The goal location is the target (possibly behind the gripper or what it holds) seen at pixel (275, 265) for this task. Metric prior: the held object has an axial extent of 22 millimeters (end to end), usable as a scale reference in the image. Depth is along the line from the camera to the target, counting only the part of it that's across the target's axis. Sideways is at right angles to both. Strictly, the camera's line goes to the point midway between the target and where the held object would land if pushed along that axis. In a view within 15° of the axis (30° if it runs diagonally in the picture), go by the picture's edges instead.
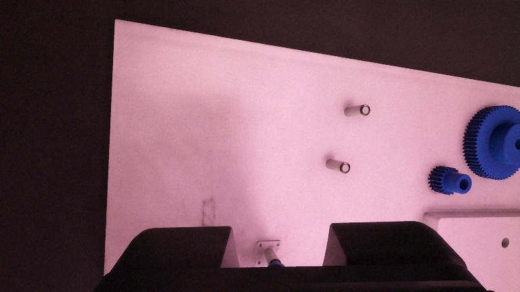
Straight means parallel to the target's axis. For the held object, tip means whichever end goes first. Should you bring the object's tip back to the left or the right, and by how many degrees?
The left, 10°

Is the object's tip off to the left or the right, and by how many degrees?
The right, 10°

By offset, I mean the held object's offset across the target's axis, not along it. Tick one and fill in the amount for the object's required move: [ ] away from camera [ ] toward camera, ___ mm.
Toward camera, 3.4 mm

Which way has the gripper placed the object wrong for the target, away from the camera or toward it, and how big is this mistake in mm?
Away from the camera, 3.4 mm.

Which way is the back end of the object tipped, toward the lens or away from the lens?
Toward the lens

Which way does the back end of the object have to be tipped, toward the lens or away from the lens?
Away from the lens
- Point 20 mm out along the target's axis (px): (286, 285)
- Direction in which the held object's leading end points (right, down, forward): [0.04, 0.07, 1.00]
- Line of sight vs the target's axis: 35°
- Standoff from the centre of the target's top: 2.2 mm
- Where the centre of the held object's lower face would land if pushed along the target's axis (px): (275, 271)
